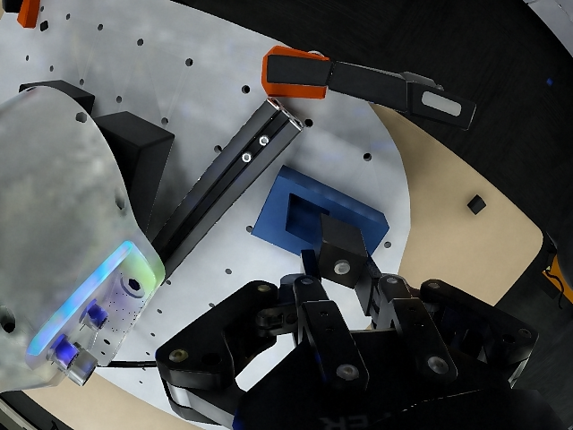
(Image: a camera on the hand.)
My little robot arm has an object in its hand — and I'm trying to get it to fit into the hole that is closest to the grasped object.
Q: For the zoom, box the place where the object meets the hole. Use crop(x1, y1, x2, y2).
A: crop(230, 150, 410, 330)
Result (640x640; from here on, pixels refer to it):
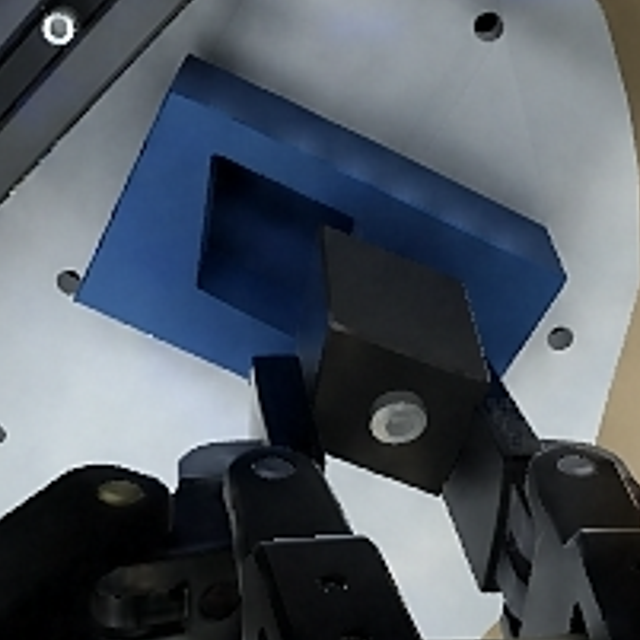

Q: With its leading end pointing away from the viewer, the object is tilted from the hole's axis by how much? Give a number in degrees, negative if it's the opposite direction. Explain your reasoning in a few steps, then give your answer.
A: Leading end at [373, 312]
20 mm back along its center line: [386, 396]
If it were straight, that would be at [376, 377]
The difference has a component of 19.8 px away from the viewer
At about 5.79 px/mm, that's 19.8 / 5.79 = 3.4 mm
Its tail end leans asin(3.4 / 20) = 10° that way, so its leading end points toward the viewer
Answer: -10

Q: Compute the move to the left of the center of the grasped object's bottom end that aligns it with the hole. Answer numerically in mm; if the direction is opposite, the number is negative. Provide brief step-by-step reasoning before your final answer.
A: Leading end at [373, 312], hole at [274, 258]
Gap along the axis ≈ 4.3 mm
Pushed straight in, it lands at [372, 300]
Its miss has a component of 100.1 px to the right
Scale that way ≈ 6.08 px/mm
Offset = 100.1 / 6.08 = 16.5 mm
Answer: +16.5

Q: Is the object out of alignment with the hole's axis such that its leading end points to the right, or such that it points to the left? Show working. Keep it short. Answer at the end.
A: Leading end at [373, 312]
20 mm back along its center line: [386, 396]
If it were straight, that would be at [376, 377]
The difference has a component of 11.4 px to the right
At about 6.81 px/mm, that's 11.4 / 6.81 = 1.7 mm
Its tail end leans asin(1.7 / 20) = 5° that way, so its leading end points to the left
Answer: Left

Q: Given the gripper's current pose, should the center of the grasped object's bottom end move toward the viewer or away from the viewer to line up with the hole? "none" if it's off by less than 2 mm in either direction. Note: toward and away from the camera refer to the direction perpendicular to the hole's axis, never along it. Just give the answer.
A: Toward

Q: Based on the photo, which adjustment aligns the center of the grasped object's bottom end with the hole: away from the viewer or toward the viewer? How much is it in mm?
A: 7.0 mm toward

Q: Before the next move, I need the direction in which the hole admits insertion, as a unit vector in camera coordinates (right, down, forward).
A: [0.12, -0.41, 0.91]

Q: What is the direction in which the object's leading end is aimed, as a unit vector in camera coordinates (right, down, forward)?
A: [0.03, -0.56, 0.83]

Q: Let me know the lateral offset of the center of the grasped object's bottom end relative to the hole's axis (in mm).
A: 17.9
